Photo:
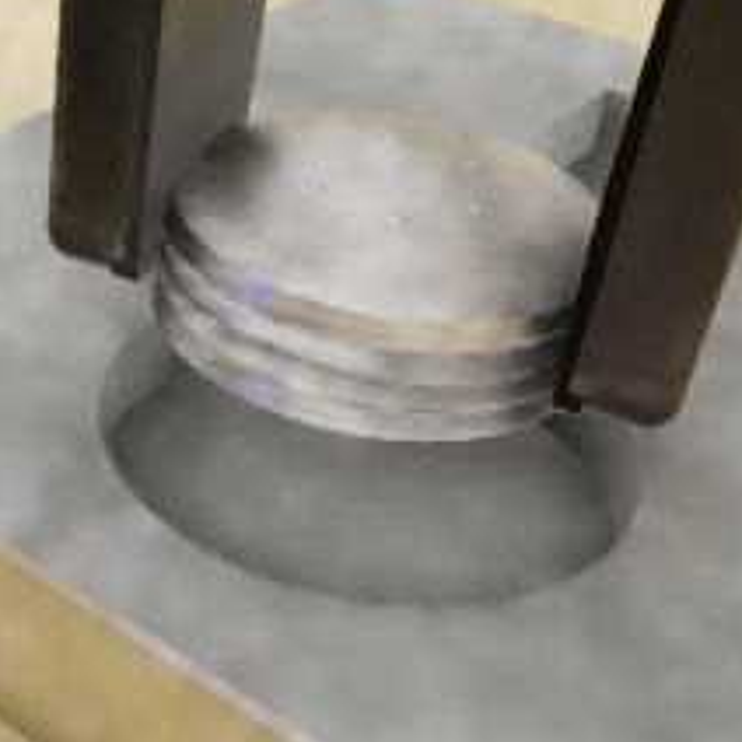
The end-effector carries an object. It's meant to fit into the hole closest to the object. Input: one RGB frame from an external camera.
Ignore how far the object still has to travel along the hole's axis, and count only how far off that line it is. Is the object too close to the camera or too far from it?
Too far
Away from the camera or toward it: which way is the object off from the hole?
away
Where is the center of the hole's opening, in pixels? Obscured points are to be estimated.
(365, 420)
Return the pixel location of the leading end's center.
(368, 310)
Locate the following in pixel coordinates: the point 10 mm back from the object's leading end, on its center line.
(393, 183)
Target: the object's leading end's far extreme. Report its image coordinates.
(387, 211)
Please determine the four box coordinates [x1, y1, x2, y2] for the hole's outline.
[98, 281, 642, 605]
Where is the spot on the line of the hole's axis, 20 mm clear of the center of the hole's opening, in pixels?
(415, 152)
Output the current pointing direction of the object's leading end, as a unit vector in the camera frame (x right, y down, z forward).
[-0.05, 0.83, 0.56]
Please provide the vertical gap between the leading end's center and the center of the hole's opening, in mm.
4 mm
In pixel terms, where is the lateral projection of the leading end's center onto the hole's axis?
(374, 372)
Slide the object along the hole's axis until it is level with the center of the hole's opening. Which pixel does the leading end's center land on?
(360, 357)
